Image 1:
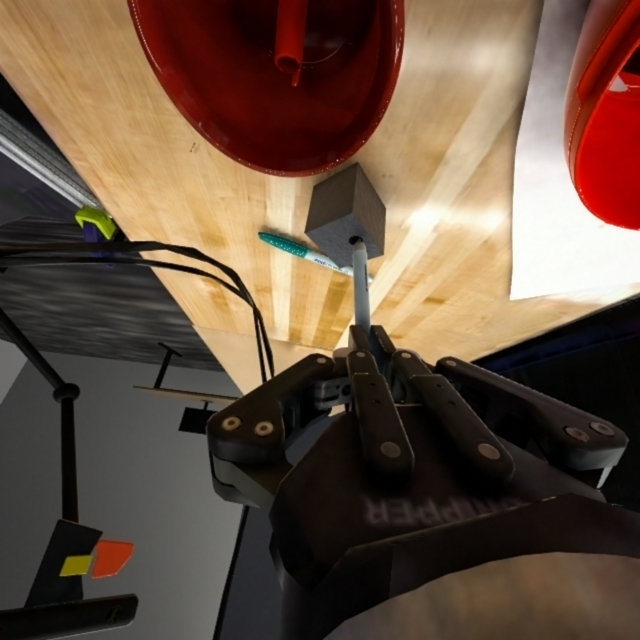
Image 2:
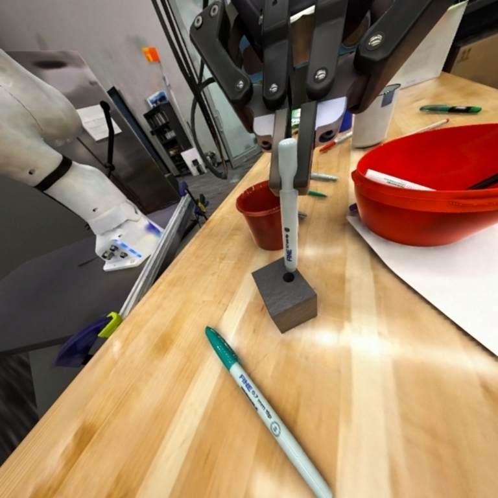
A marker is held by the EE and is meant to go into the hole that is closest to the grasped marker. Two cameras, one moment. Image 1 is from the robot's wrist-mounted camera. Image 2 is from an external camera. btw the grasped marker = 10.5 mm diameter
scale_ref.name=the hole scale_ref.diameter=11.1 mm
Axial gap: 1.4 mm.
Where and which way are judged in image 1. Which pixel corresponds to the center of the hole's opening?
(355, 240)
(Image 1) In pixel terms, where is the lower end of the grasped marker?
(359, 238)
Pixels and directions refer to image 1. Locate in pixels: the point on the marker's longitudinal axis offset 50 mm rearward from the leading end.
(361, 296)
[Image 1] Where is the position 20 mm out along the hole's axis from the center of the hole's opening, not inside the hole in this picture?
(353, 262)
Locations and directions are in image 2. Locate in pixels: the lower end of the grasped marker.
(291, 272)
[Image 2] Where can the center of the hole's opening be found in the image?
(288, 277)
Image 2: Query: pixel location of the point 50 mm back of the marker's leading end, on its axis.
(290, 234)
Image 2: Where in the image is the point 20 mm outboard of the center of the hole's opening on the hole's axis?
(285, 265)
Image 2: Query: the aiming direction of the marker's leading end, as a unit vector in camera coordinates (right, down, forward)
[0.22, 0.66, 0.72]
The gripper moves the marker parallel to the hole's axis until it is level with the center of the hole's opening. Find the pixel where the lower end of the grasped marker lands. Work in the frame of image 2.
(291, 273)
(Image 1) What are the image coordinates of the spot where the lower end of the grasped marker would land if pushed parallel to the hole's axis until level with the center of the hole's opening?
(359, 237)
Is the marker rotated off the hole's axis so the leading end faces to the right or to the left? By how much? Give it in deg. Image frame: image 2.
Left, 6°
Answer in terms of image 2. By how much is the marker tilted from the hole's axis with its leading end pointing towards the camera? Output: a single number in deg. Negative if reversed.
-1
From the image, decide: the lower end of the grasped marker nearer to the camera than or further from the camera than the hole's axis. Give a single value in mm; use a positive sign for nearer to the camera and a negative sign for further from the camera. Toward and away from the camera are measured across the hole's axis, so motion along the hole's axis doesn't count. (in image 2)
-3.8
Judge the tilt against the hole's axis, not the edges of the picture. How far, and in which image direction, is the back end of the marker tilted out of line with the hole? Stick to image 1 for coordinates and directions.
6° to the right
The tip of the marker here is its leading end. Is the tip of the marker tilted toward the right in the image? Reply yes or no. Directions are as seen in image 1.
no
